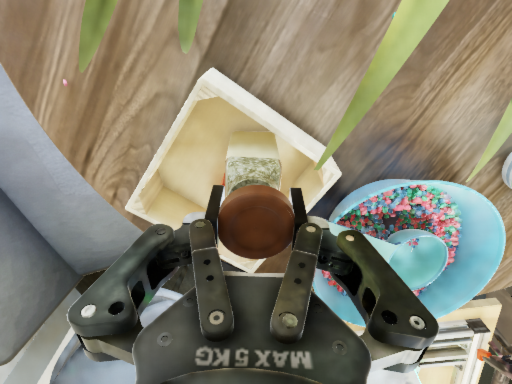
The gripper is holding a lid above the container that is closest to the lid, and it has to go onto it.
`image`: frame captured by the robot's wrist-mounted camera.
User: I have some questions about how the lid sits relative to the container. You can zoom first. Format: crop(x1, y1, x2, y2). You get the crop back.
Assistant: crop(180, 140, 310, 270)
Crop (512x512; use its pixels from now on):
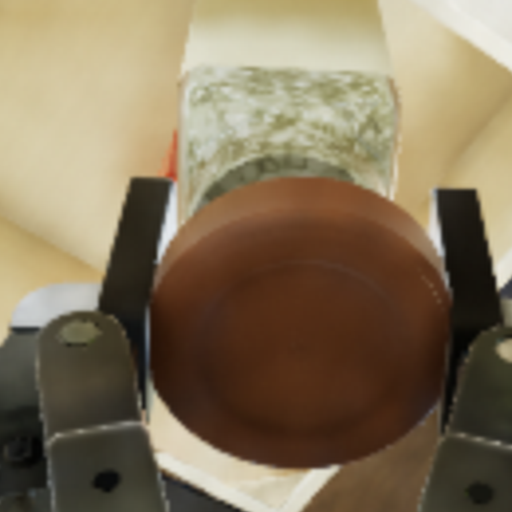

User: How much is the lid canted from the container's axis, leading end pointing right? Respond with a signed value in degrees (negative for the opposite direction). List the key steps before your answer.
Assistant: Leading end at (300, 306)
10 mm back along its center line: (300, 345)
If it were straight, that would be at (300, 345)
The difference has a component of 0.1 px right
At about 7.03 px/mm, that's 0.1 / 7.03 = 0.0 mm
Its tail end leans asin(0.0 / 10) = 0° that way
Answer: 0

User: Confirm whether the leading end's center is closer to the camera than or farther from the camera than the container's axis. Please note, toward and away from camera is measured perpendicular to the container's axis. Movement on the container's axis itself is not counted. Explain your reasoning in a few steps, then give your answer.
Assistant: Leading end at (300, 306), container at (286, 247)
Gap along the axis ≈ 27.8 mm
Pushed straight on, it lands at (299, 218)
Its miss has a component of 29.1 px closer to the camera
Scale that way ≈ 5.11 px/mm
Offset = 29.1 / 5.11 = 5.7 mm
Answer: closer

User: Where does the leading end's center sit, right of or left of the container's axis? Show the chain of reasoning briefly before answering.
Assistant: Leading end at (300, 306), container at (286, 247)
Gap along the axis ≈ 27.8 mm
Pushed straight on, it lands at (299, 218)
Its miss has a component of 13.2 px right
Scale that way ≈ 5.85 px/mm
Offset = 13.2 / 5.85 = 2.3 mm
Answer: right

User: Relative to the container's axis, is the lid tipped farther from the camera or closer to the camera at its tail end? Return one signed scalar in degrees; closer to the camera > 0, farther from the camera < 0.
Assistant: -1

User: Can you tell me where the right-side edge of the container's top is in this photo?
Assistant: (394, 247)

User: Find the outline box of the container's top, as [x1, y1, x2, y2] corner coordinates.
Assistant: [179, 150, 392, 334]

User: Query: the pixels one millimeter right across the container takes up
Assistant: 5.8

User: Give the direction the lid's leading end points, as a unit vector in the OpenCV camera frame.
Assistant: [0.00, -0.48, 0.88]

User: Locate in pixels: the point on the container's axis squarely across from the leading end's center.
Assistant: (285, 338)

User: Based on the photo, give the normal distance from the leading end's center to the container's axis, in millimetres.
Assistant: 6.1
